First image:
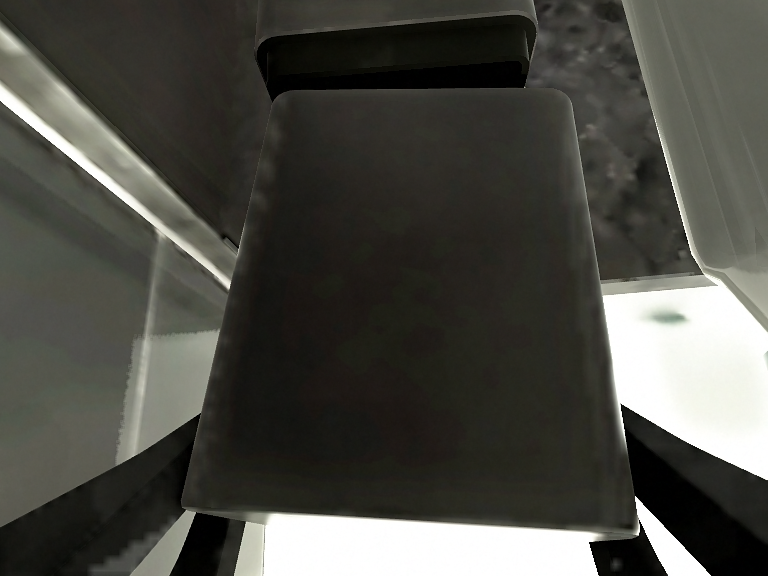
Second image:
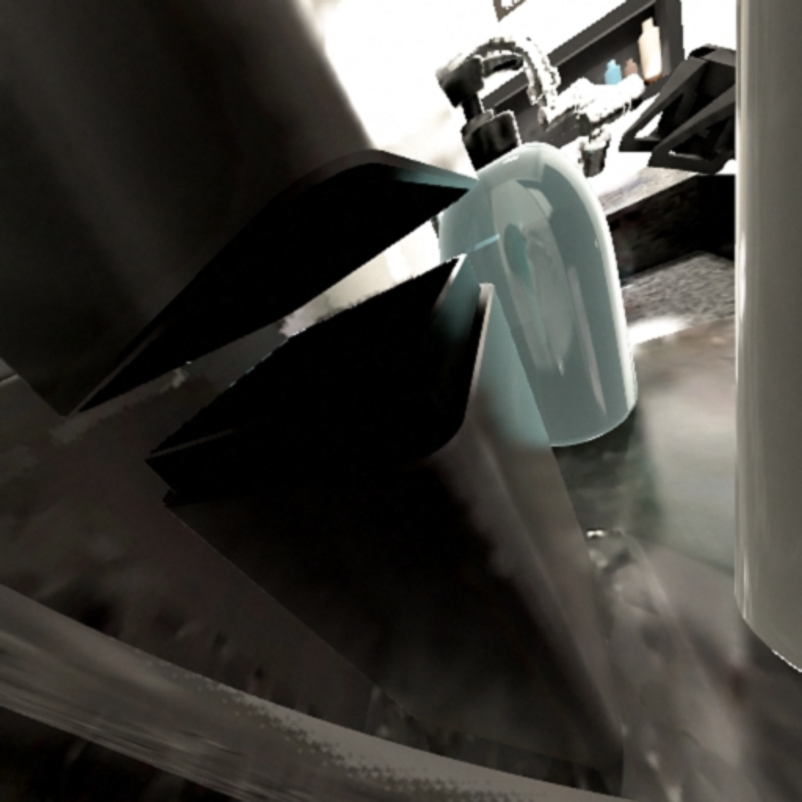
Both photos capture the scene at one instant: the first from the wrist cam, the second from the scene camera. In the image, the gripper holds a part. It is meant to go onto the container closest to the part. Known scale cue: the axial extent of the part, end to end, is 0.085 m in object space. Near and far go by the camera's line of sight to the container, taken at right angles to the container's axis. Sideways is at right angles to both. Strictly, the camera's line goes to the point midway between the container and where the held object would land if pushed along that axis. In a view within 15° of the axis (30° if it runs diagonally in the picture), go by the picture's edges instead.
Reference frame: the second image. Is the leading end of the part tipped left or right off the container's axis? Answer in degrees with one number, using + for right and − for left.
0.0
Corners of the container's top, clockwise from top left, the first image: x=263, y=73, x=532, y=52, x=495, y=199, x=315, y=210
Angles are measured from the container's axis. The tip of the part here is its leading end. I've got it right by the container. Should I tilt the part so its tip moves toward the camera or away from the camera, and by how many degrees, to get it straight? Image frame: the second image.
Tip away from the camera, 7.9°
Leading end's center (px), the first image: x=418, y=186
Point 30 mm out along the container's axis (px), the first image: x=406, y=244
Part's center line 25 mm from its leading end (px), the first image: x=415, y=265
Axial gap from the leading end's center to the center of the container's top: 12 mm
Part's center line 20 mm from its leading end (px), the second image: x=231, y=184
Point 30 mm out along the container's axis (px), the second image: x=227, y=202
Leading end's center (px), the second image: x=298, y=288
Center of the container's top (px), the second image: x=320, y=344
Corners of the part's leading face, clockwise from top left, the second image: x=51, y=429, x=338, y=146, x=484, y=183, x=290, y=314
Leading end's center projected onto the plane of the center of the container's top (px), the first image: x=415, y=150
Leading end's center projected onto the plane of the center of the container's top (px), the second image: x=331, y=341
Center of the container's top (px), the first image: x=401, y=148
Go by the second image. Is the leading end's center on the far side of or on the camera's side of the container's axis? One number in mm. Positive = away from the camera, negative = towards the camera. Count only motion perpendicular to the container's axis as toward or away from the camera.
-4
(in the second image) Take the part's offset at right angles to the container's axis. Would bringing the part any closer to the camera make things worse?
Yes
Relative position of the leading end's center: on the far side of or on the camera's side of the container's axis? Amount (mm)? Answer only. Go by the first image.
1 mm to the far side
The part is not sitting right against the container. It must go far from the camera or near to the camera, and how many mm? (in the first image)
Near to the camera, by 1 mm.
